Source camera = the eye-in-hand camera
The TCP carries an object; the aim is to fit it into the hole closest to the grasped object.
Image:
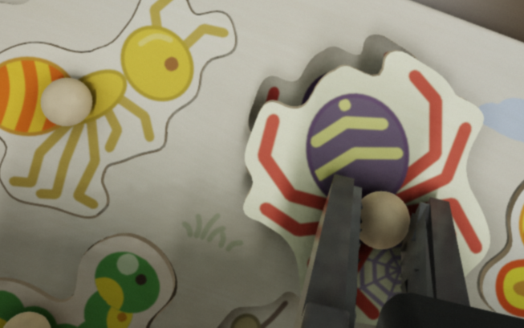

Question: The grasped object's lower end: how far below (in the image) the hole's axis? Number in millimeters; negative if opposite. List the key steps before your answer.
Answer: Leading end at [373, 188], hole at [357, 154]
Gap along the axis ≈ 29.8 mm
Pushed straight in, it lands at [363, 164]
Its miss has a component of 9.7 px toward the bottom of the picture
Scale that way ≈ 3.57 px/mm
Offset = 9.7 / 3.57 = 2.7 mm
=> 2.7
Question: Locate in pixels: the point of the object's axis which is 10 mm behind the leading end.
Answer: [377, 200]
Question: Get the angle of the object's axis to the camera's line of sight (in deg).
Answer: 17
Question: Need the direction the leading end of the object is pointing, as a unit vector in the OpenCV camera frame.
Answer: [-0.06, -0.11, 0.99]
